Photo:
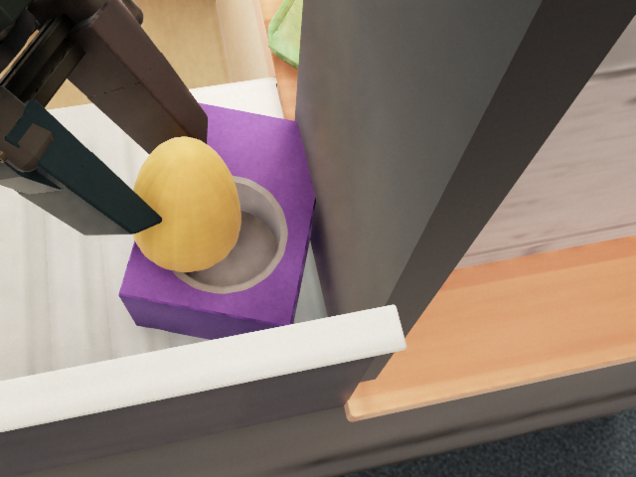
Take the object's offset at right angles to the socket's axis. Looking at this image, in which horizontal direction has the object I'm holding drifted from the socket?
To the left.
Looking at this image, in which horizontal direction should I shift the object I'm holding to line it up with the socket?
To the right.
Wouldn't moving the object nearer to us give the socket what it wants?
Yes
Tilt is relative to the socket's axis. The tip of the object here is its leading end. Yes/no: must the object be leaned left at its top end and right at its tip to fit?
yes
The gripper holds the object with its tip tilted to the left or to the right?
The tip is tilted to the left.
